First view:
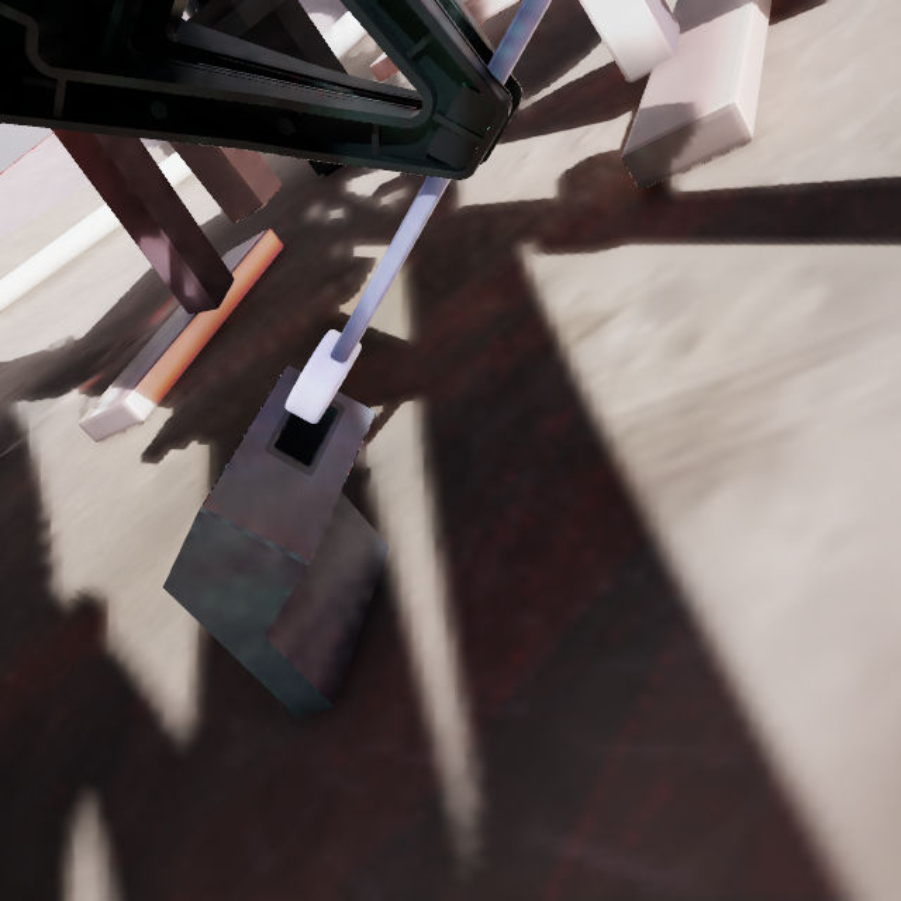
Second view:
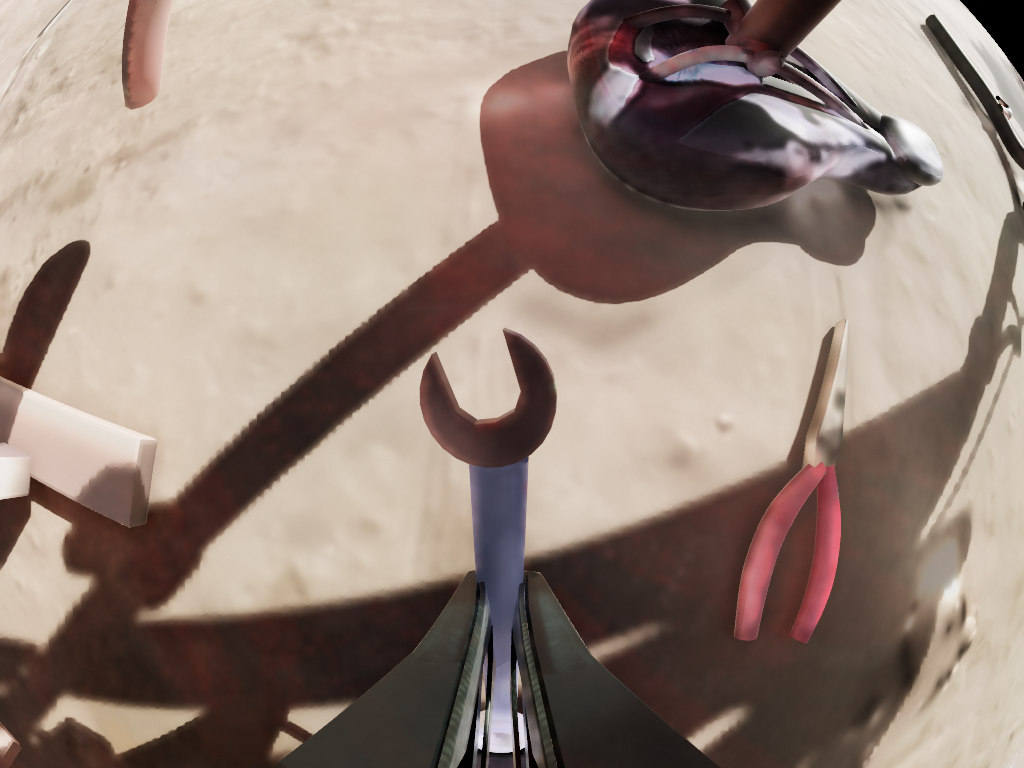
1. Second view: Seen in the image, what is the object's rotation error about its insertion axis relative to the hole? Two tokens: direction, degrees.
clockwise 3

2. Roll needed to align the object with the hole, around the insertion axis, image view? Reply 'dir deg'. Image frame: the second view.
ccw 3

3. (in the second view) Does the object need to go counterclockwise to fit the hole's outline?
Yes

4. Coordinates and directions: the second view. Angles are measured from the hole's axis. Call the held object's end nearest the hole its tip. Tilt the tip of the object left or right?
Left

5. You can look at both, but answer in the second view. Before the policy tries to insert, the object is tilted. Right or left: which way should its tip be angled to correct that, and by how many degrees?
Left, 7 degrees

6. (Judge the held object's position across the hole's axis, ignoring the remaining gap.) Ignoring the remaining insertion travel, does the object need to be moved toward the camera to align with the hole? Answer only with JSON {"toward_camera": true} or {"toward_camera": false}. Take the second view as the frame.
{"toward_camera": false}
